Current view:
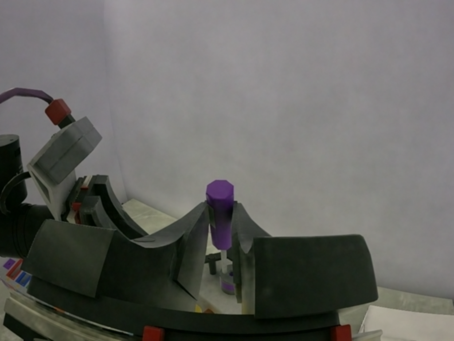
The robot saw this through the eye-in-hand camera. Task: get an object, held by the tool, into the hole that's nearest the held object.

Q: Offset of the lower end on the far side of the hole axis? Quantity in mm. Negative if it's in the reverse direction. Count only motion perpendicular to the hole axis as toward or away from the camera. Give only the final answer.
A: -0.8
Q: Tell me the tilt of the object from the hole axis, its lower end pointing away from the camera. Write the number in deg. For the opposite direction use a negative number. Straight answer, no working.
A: 18
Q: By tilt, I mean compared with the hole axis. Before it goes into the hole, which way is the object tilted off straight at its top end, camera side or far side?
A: Camera side
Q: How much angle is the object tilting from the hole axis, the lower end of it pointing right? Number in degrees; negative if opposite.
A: 0
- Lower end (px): [224, 272]
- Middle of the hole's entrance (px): [232, 273]
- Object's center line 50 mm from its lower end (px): [223, 252]
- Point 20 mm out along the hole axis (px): [232, 261]
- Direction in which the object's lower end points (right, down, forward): [0.01, 0.75, 0.67]
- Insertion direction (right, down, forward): [0.02, 0.91, 0.41]
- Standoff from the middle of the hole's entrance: 2.2 mm
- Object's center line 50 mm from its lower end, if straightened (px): [223, 239]
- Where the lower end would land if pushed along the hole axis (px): [224, 274]
